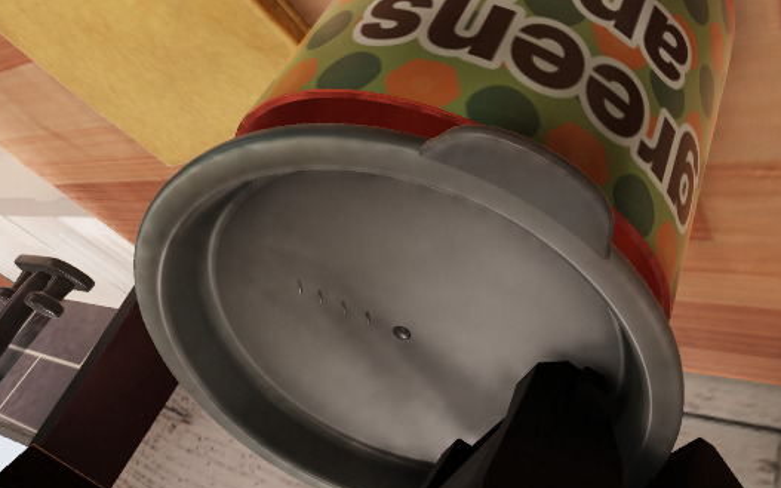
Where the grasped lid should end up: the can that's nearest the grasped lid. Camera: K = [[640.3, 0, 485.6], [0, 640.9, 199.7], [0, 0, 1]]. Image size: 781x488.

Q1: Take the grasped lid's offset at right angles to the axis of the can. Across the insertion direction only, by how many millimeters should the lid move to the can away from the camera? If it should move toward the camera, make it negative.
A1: +2.7 mm

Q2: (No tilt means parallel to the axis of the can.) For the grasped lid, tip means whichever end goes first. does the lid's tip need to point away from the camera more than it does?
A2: no

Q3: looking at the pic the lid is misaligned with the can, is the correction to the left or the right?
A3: to the left
